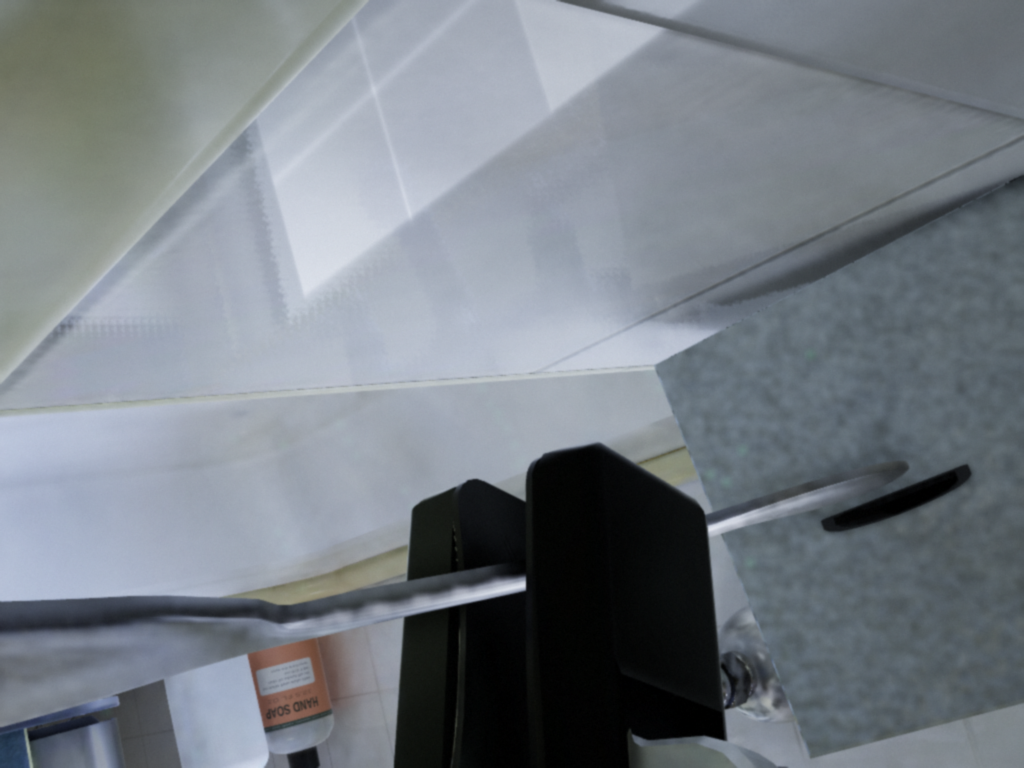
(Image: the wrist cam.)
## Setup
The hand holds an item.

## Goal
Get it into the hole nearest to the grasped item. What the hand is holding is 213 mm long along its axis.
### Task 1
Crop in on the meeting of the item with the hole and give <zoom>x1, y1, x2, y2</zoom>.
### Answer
<zoom>570, 270, 1010, 710</zoom>
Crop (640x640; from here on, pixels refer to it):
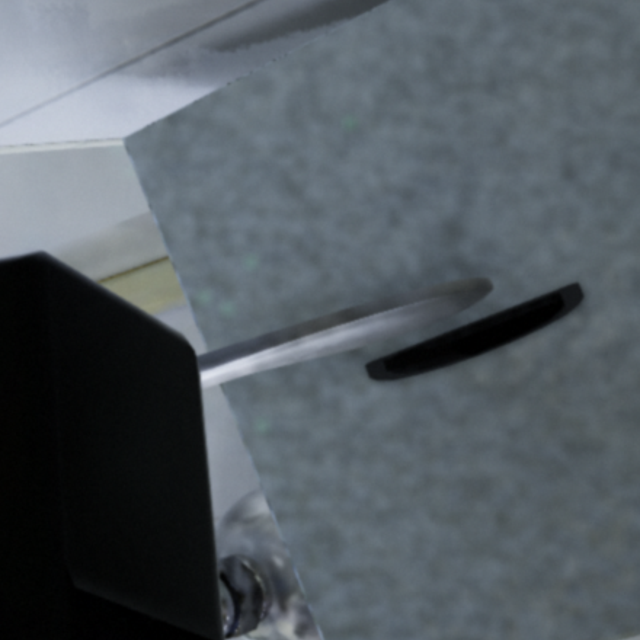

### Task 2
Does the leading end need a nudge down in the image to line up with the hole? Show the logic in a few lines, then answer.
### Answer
Leading end at [437, 314], hole at [473, 339]
Gap along the axis ≈ 1.7 mm
Pushed straight in, it lands at [442, 313]
Its miss has a component of 32.5 px up in the image
Scale that way ≈ 8.83 px/mm
Offset = 32.5 / 8.83 = 3.7 mm
Answer: Yes

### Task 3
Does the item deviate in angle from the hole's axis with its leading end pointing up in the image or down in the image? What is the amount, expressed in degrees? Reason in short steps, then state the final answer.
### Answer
Leading end at [437, 314]
50 mm back along its center line: [257, 343]
If it were straight, that would be at [262, 351]
The difference has a component of 9.2 px up in the image
At about 11.31 px/mm, that's 9.2 / 11.31 = 0.8 mm
Its rear end leans asin(0.8 / 50) = 1° that way, so its leading end points down in the image
Answer: 1° down

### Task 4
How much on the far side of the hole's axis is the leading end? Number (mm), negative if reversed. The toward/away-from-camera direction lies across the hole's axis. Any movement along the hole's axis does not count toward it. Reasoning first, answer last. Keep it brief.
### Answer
Leading end at [437, 314], hole at [473, 339]
Gap along the axis ≈ 1.7 mm
Pushed straight in, it lands at [442, 313]
Its miss has a component of 23.1 px away from the camera
Scale that way ≈ 8.66 px/mm
Offset = 23.1 / 8.66 = 2.7 mm
Answer: 2.7

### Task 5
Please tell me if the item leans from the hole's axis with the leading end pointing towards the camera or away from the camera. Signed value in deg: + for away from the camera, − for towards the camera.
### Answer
0
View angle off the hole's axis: 17°
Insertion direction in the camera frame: [0.58, 0.01, 0.81]
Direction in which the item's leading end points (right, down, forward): [0.59, 0.02, 0.81]
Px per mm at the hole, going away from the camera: 8.7
